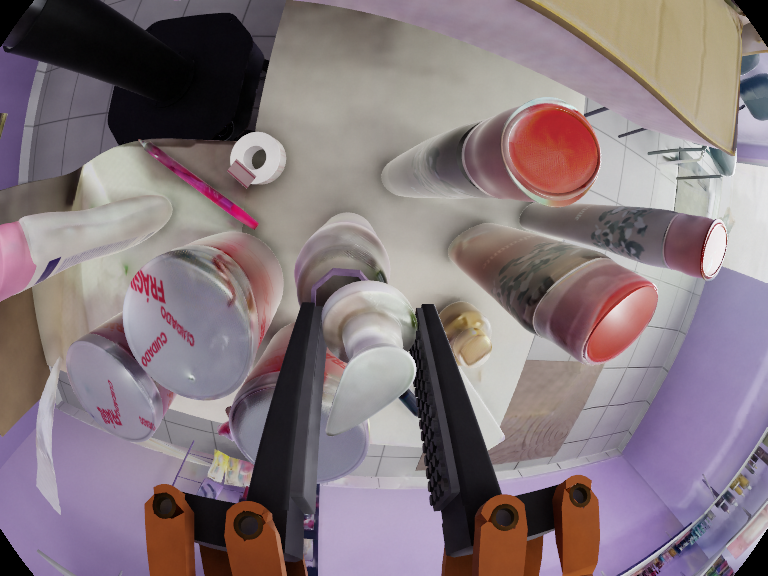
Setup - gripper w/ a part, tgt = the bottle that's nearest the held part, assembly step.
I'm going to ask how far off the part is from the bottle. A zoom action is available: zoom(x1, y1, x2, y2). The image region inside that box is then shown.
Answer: zoom(250, 200, 460, 410)
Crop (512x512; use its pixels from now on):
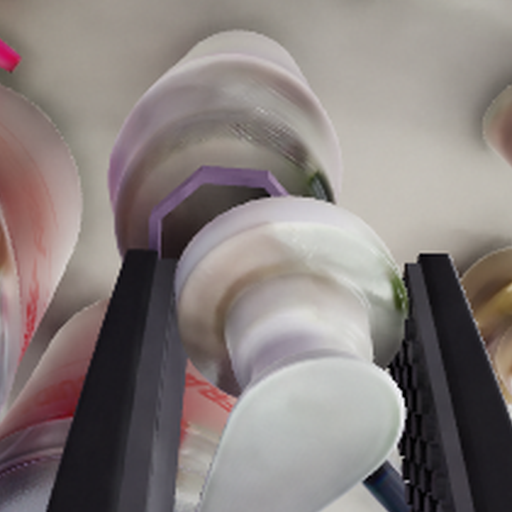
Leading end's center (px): x=285, y=292
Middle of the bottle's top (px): x=228, y=254
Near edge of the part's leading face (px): x=281, y=192
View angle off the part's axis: 35°
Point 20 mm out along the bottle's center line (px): x=226, y=309
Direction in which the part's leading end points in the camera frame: [-0.11, -0.48, 0.87]
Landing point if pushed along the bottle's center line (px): x=280, y=262
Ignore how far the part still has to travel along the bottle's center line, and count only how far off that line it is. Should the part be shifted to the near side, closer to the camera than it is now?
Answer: Yes
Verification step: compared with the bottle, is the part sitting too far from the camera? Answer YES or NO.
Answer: YES
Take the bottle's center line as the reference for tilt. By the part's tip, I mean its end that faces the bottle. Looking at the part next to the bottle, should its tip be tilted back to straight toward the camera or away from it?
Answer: Its tip should be tilted back away from the camera.
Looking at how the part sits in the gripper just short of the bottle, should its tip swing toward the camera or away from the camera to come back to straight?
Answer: Its tip should swing 11° away from the camera.
